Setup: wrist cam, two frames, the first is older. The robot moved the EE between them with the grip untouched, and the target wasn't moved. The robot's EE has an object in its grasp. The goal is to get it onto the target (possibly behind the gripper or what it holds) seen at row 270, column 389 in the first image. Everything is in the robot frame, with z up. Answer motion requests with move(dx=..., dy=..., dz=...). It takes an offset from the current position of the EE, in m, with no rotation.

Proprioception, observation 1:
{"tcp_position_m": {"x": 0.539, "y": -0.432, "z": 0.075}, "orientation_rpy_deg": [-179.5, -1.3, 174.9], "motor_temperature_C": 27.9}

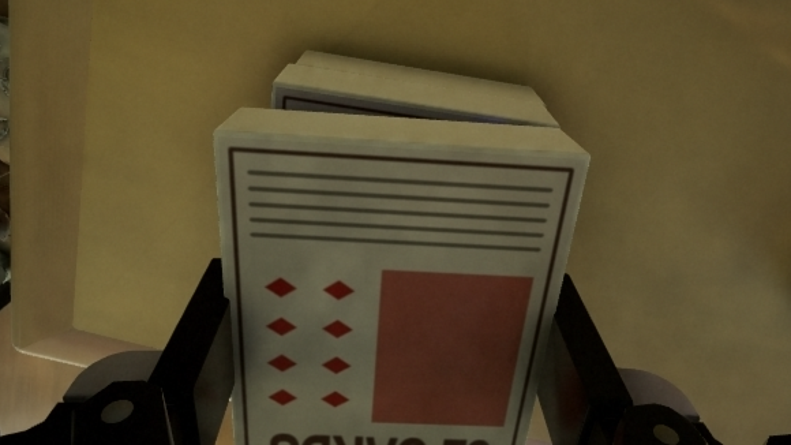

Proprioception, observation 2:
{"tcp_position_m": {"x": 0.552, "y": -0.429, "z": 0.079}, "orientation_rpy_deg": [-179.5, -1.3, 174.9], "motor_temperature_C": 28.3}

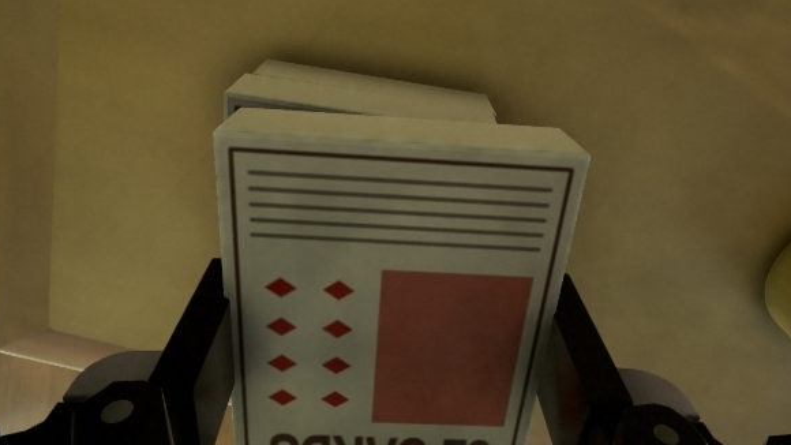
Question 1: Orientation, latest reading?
[-179.5, -1.3, 174.9]
